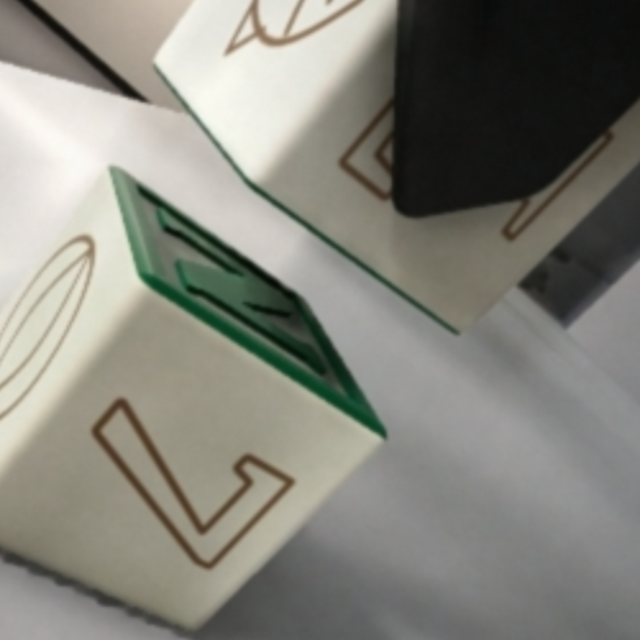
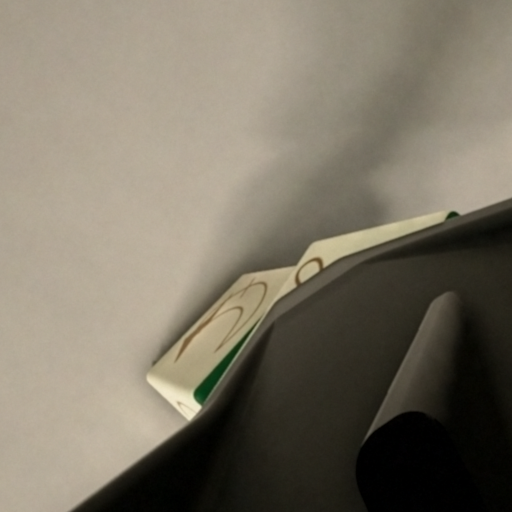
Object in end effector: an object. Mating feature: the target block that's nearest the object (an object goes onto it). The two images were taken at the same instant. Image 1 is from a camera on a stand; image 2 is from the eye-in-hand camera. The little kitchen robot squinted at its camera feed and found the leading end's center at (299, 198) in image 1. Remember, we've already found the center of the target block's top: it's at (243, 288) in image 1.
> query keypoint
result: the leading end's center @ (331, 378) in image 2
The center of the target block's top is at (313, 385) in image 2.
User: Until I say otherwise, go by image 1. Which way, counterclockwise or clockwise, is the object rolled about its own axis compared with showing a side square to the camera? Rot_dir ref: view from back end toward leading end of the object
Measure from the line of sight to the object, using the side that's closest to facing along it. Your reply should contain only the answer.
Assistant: Counterclockwise
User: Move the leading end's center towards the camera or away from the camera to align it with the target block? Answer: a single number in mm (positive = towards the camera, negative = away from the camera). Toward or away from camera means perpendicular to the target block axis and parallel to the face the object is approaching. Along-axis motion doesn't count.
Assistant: 3.0
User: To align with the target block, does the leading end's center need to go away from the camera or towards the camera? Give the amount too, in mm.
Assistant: Towards, 3.0 mm
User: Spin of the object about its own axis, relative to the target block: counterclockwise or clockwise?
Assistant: Counterclockwise
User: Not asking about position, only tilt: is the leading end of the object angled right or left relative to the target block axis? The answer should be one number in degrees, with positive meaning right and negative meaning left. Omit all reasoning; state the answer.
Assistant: 0.2
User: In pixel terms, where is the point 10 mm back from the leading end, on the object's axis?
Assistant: (369, 114)
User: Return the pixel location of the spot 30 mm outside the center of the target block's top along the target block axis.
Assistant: (466, 26)
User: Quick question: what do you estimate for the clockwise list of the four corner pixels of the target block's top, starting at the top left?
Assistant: (108, 155), (308, 298), (398, 441), (142, 274)
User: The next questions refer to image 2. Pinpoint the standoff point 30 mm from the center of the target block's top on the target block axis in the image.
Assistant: (436, 411)
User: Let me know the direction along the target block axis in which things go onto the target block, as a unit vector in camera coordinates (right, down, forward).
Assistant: [-0.53, 0.08, 0.84]
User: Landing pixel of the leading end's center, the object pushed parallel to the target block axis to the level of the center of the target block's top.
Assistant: (300, 372)
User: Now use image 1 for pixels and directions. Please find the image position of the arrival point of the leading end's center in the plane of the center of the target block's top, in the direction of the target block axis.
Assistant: (236, 274)
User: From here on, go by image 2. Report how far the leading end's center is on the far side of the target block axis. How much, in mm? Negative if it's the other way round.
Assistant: -2.9
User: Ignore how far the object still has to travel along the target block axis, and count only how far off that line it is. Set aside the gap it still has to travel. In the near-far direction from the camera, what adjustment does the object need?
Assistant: Move it farther from the camera.
